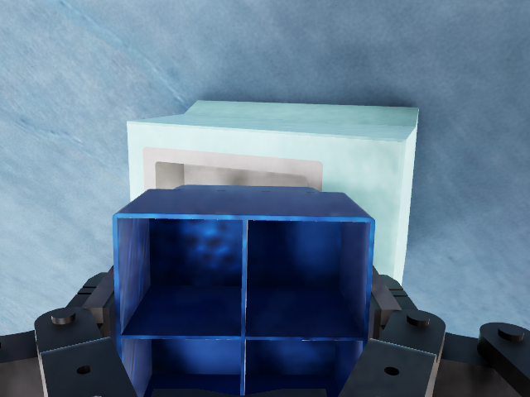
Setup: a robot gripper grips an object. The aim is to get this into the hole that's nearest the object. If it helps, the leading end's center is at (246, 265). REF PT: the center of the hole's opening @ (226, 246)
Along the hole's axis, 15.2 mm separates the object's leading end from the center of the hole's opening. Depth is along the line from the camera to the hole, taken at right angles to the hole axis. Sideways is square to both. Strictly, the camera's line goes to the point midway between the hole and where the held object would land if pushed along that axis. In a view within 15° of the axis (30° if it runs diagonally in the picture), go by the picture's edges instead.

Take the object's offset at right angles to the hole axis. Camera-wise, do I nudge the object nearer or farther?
farther

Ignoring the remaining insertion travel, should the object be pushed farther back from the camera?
Yes.

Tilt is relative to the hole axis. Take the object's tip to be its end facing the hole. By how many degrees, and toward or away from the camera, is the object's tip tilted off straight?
19 degrees, away from the camera.

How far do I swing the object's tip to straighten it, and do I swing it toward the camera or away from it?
19°, toward the camera
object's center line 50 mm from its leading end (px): (243, 322)
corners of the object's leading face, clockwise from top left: (164, 183), (329, 187), (322, 340), (166, 339)
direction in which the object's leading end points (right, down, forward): [-0.03, -0.18, 0.98]
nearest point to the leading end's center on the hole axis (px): (209, 258)
